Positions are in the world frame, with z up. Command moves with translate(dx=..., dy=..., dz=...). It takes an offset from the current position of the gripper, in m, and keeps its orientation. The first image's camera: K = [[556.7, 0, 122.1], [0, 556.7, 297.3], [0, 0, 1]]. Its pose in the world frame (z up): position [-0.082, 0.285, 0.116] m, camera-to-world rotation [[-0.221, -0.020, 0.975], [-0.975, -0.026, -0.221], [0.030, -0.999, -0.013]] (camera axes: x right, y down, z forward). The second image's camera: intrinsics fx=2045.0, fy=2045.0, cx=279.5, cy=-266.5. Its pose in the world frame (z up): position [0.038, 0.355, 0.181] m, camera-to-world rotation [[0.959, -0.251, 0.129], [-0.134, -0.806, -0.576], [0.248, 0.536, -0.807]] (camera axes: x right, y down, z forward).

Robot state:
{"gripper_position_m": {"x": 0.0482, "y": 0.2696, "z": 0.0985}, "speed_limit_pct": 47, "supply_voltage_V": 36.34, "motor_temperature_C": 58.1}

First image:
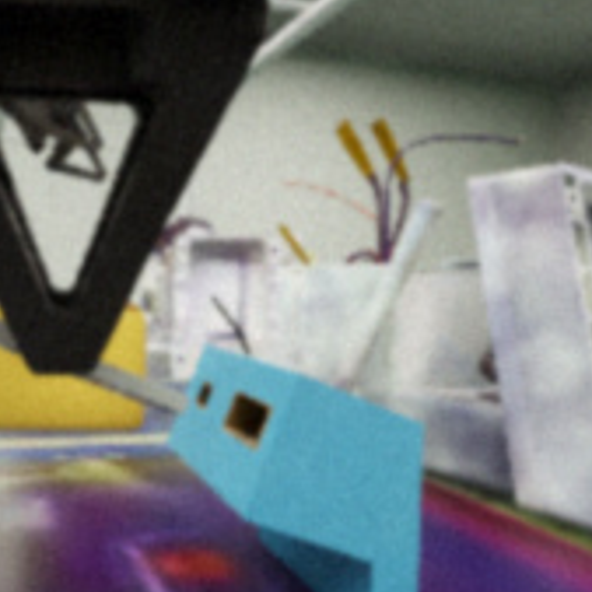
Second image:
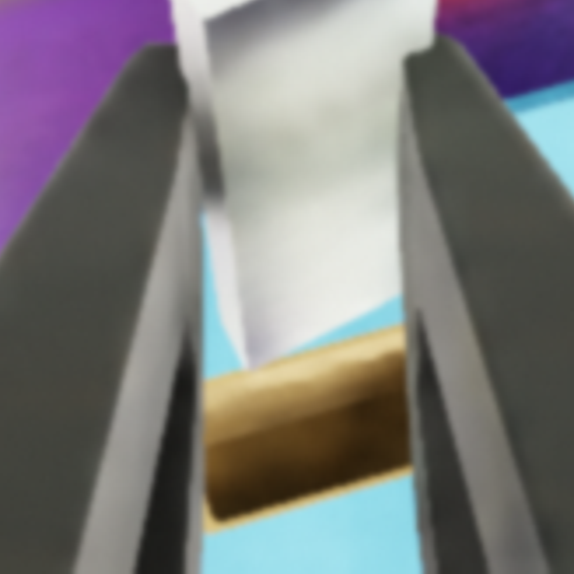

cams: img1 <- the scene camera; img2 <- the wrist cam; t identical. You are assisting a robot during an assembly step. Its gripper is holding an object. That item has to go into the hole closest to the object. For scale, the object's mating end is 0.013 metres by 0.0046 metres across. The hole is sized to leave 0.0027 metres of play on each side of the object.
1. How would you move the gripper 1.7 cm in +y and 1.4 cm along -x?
translate(dx=-0.0140, dy=0.0170, dz=0.0000)
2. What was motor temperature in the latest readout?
58.1 C
